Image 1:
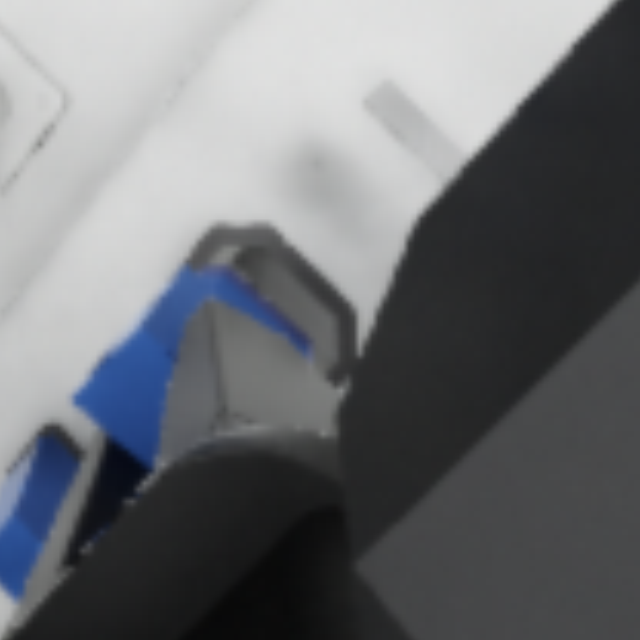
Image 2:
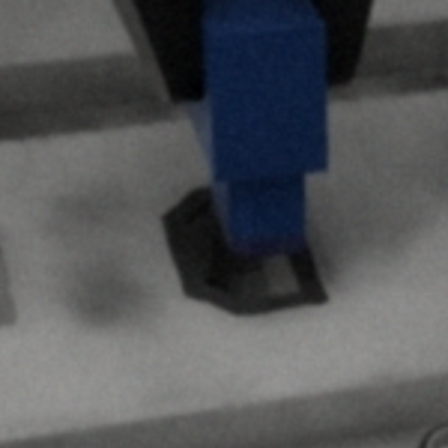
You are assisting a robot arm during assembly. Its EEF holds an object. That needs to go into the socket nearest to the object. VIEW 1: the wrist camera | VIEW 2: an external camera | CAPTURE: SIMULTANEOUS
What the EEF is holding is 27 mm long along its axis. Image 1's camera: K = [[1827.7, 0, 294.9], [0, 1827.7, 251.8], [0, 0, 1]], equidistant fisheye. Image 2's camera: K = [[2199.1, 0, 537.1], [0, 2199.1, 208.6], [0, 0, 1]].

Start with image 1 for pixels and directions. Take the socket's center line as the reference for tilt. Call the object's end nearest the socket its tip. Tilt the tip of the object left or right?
Right
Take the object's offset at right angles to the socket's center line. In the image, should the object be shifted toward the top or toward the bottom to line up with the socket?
Toward the top
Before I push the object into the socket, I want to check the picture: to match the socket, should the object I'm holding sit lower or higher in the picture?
higher
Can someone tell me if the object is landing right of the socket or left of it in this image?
It's landing left of it.
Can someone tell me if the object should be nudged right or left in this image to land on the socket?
It should be nudged right.
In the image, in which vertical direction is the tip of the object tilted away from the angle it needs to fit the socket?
Up
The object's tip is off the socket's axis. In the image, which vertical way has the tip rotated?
Up
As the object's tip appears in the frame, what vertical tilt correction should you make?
Tip tilted down
